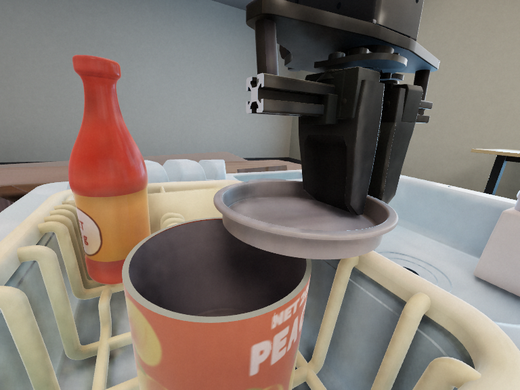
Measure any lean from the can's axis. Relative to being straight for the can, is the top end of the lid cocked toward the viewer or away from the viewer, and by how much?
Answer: Away from the viewer, 2°
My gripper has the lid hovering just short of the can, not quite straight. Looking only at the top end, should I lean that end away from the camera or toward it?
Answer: Toward the camera.
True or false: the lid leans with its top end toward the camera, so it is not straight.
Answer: False
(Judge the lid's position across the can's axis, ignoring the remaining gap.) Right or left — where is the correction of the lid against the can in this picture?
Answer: Left
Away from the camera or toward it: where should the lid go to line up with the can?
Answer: Toward it
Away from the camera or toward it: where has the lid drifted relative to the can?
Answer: Away from it
